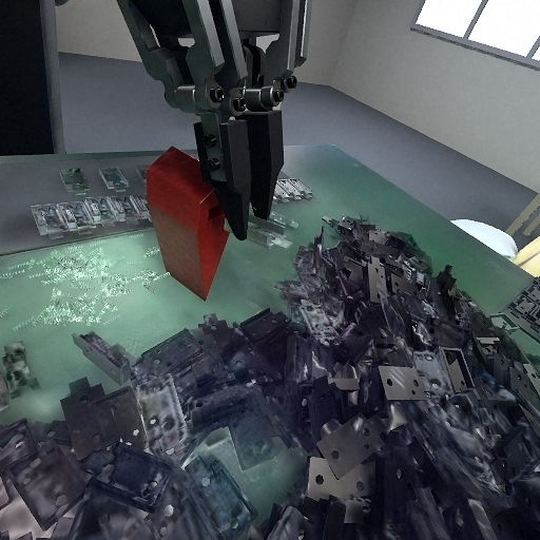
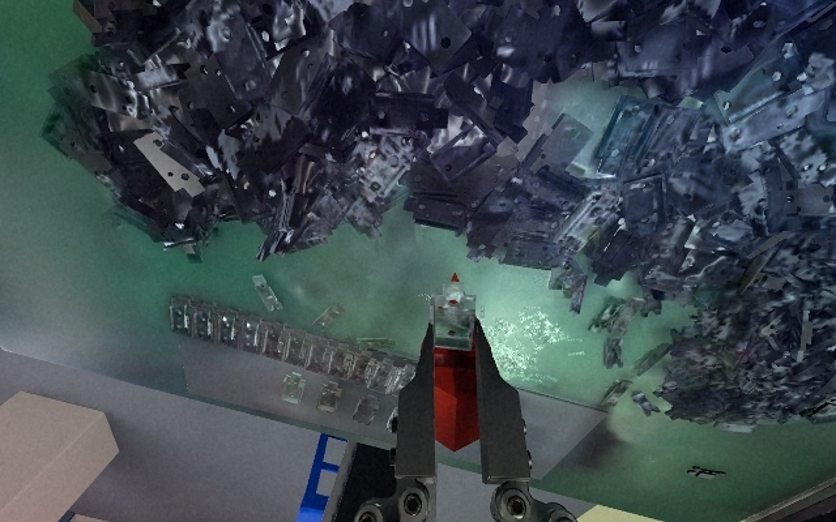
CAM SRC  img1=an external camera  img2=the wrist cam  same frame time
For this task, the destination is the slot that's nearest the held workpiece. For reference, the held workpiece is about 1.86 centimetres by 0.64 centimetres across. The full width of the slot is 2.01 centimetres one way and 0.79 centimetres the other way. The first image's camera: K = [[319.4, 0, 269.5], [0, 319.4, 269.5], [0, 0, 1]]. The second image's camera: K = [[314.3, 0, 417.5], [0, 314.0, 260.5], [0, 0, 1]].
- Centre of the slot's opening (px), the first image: (220, 209)
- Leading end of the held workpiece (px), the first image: (233, 219)
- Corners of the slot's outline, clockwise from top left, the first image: (209, 209), (232, 198), (230, 210), (207, 221)
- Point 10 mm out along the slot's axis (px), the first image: (233, 217)
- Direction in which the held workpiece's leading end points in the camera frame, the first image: [-0.83, -0.39, 0.40]
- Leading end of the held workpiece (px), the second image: (451, 343)
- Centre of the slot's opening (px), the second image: (456, 361)
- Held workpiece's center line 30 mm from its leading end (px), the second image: (452, 300)
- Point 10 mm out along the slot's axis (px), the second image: (456, 346)
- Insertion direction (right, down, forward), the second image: [0.03, 0.86, 0.51]
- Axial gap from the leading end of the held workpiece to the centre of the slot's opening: 8.9 mm
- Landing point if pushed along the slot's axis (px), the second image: (451, 356)
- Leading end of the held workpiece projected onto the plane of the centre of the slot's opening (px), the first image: (222, 212)
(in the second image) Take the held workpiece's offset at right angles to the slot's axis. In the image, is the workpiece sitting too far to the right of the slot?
No
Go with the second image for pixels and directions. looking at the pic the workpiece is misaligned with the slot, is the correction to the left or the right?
to the right
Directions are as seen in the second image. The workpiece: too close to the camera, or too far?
Too far
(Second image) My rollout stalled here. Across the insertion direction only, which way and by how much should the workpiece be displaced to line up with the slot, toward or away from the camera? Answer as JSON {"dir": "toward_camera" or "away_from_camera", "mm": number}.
{"dir": "toward_camera", "mm": 2.8}
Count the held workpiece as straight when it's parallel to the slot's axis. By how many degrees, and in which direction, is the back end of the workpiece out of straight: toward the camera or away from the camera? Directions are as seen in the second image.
10.1°, toward the camera
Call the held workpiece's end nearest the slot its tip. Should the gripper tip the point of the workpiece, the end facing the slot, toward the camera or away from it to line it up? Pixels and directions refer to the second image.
Toward the camera
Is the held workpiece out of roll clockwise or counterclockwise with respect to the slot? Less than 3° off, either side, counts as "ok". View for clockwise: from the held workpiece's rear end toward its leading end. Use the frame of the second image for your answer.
Clockwise
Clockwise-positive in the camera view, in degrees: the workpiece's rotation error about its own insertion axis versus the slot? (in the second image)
4.8°
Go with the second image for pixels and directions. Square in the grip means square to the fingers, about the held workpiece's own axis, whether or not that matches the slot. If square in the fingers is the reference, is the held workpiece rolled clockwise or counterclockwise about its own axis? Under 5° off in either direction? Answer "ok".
Clockwise
